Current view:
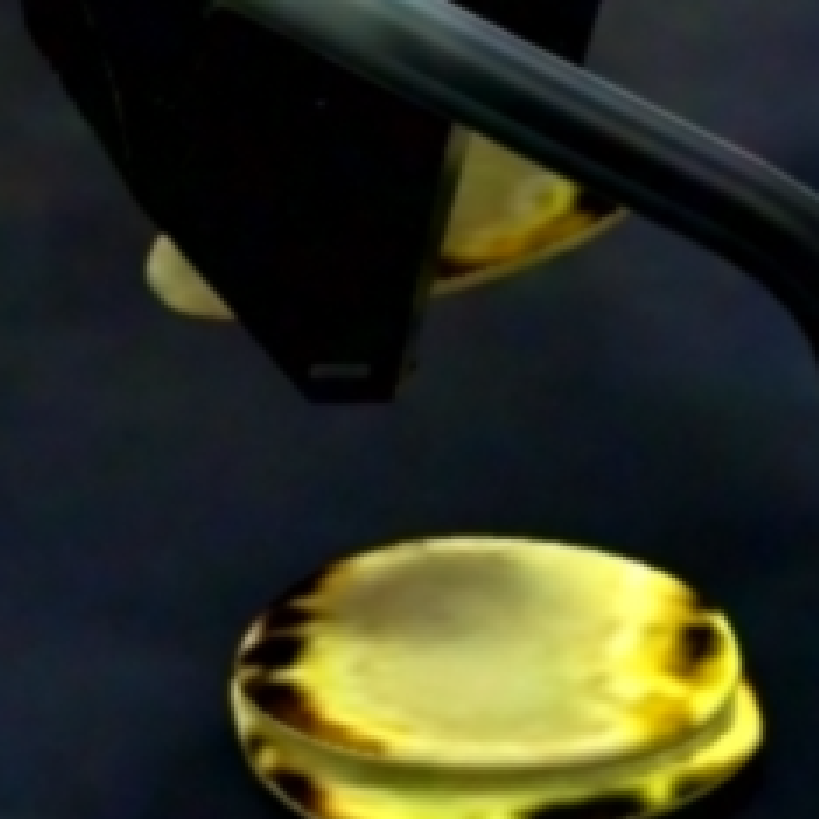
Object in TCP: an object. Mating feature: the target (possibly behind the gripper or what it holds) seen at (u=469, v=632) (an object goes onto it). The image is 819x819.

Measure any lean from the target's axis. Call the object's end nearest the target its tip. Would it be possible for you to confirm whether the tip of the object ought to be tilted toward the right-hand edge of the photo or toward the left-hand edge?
It ought to be tilted toward the left-hand edge.
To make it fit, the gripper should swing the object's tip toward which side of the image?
Left
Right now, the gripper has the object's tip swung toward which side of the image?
Right
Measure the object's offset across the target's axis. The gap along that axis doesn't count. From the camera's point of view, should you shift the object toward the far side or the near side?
The near side
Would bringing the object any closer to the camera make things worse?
No
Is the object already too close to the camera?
No
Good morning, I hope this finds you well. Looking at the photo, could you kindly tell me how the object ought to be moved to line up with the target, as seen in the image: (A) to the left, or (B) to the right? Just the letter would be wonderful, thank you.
B
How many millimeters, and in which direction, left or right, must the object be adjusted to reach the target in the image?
4 mm, right
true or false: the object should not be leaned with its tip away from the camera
false
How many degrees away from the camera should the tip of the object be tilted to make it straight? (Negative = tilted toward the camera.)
3°
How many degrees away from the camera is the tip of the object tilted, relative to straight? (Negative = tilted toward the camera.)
-3°
